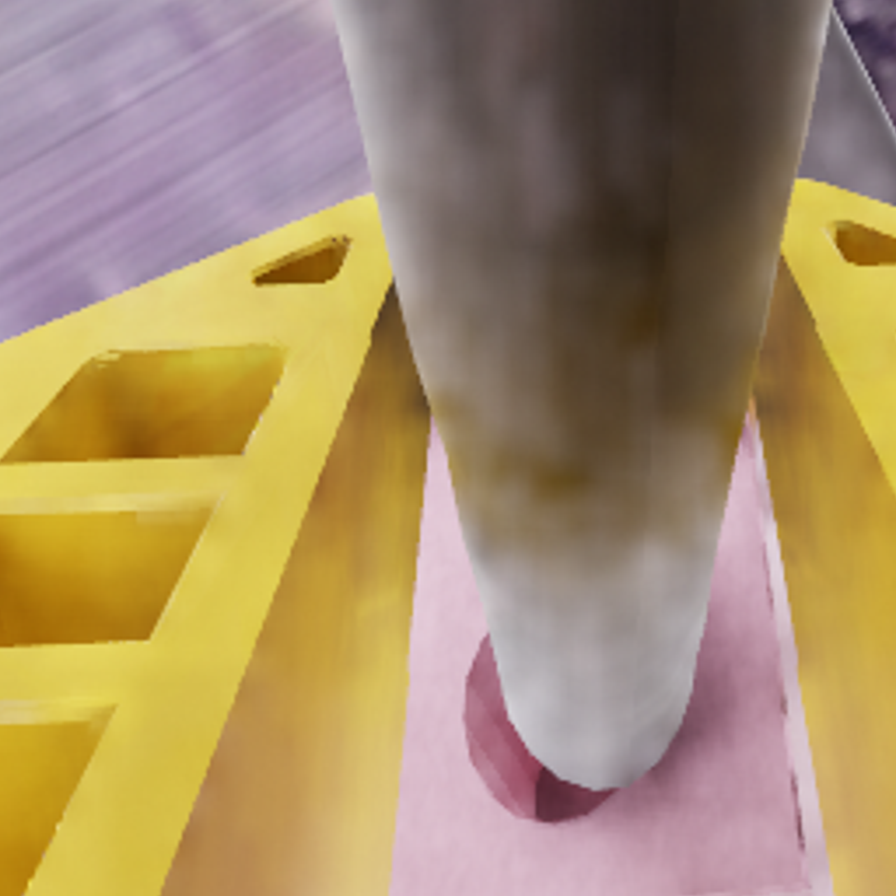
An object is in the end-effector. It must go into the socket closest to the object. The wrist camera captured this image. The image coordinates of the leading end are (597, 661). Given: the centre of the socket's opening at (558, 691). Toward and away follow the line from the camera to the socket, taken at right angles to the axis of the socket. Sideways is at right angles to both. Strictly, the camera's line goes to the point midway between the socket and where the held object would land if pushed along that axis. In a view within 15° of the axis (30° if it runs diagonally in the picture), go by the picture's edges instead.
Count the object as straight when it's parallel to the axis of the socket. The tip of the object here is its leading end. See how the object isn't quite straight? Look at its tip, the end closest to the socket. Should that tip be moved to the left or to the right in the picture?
Right
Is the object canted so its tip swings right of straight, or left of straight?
Left
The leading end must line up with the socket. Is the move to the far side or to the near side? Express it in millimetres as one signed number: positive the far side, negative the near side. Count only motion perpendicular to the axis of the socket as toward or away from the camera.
+3.4
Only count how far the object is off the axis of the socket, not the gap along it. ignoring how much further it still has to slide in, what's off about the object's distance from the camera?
it's too close
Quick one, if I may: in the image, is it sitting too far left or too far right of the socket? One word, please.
right
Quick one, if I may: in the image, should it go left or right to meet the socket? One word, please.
left
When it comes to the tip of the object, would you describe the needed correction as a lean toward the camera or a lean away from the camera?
Toward
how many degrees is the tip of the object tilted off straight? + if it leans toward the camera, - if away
-18.6°
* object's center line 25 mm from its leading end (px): (595, 603)
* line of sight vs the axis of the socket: 27.4 degrees
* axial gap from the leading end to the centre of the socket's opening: 5.8 mm
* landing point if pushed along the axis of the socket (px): (609, 685)
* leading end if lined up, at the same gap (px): (545, 667)
